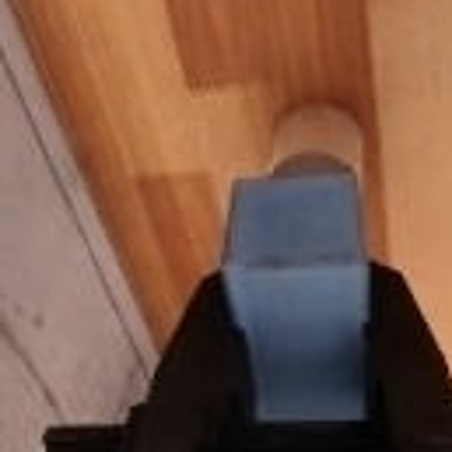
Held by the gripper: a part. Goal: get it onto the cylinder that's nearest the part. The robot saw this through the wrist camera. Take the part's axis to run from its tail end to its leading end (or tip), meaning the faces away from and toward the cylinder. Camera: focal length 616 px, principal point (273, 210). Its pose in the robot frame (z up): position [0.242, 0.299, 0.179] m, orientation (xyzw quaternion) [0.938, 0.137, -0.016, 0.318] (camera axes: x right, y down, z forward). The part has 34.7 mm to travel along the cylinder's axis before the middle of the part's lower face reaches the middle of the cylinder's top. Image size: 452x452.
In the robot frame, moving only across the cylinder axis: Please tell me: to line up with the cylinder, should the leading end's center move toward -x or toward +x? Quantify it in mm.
0 mm

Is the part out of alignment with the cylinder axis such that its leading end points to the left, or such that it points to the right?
left

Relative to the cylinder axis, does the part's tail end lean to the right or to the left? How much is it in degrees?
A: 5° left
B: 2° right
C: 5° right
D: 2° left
C

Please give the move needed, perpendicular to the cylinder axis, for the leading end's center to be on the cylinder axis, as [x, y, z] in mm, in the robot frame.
[0.3, -0.1, 0.0]

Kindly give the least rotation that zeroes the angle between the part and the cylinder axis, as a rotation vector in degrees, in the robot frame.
[-1, -5, 0]
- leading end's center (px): (304, 270)
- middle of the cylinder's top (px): (314, 192)
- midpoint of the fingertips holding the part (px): (303, 293)
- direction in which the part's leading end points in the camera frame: [0.04, -0.62, 0.78]
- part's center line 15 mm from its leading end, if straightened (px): (299, 314)
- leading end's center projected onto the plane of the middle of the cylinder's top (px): (313, 192)
